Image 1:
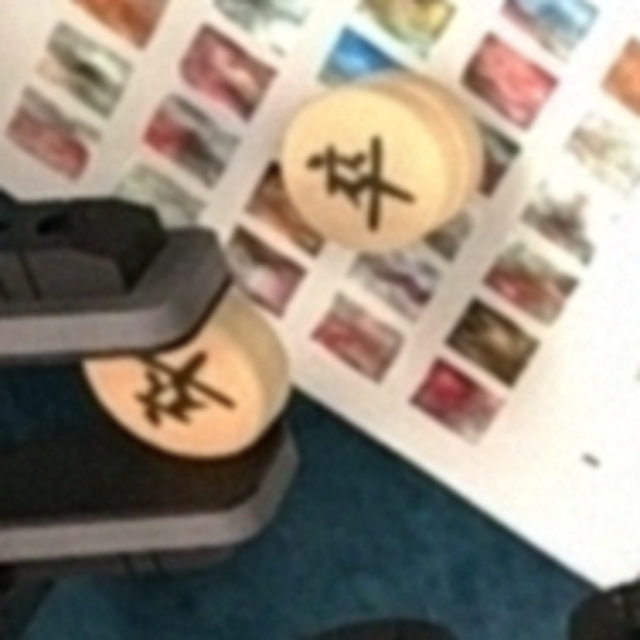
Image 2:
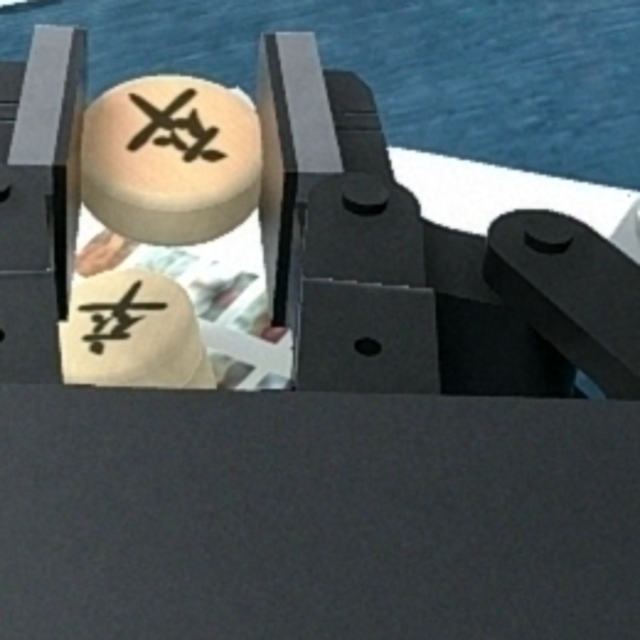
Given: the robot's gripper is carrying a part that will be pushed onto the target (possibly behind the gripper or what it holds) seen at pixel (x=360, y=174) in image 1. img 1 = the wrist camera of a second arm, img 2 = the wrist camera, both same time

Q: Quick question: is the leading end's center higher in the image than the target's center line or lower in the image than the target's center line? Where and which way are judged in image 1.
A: Lower

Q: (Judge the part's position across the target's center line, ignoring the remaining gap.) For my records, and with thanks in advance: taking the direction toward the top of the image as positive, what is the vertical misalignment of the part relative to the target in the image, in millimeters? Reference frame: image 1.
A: -17.2 mm

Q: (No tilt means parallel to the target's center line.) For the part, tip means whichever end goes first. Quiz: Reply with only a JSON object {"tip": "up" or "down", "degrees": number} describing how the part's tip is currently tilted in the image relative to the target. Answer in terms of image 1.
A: {"tip": "up", "degrees": 15}

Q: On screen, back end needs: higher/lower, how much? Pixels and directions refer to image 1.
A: Higher, 15°
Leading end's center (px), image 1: (207, 346)
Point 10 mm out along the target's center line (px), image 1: (334, 188)
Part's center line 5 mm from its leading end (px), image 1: (188, 366)
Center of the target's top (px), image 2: (111, 317)
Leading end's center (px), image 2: (169, 185)
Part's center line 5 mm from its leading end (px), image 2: (170, 158)
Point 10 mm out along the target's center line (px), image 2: (95, 268)
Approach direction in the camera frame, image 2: [0.24, 0.81, 0.54]
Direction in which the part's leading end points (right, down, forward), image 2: [-0.01, 0.75, 0.66]
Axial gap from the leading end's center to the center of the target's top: 0.0318 m
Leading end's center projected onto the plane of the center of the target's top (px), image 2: (218, 355)
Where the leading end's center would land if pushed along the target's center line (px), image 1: (300, 282)
